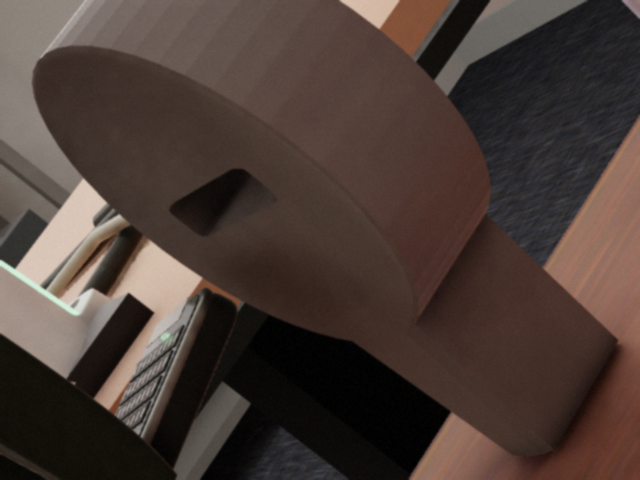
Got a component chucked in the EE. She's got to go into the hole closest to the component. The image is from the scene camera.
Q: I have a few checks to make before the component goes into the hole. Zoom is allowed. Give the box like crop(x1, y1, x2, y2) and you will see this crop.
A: crop(60, 100, 430, 470)
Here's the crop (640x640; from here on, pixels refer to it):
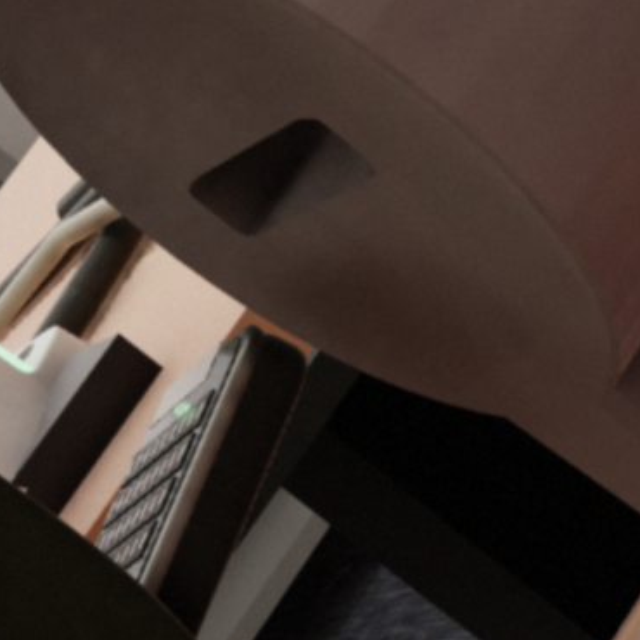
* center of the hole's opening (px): (276, 179)
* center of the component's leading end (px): (236, 368)
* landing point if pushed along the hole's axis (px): (300, 276)

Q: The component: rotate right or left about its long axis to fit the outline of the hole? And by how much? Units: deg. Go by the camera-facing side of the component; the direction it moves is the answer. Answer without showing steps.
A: right, 6°

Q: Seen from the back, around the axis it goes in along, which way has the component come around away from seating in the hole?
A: Counterclockwise

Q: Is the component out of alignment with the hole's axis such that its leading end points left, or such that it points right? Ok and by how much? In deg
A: left, 11°

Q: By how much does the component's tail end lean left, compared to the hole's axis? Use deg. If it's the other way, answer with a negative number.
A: -11

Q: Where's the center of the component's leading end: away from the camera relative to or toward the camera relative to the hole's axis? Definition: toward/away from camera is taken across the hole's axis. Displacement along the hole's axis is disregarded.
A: away

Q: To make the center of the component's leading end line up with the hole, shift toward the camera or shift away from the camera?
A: toward
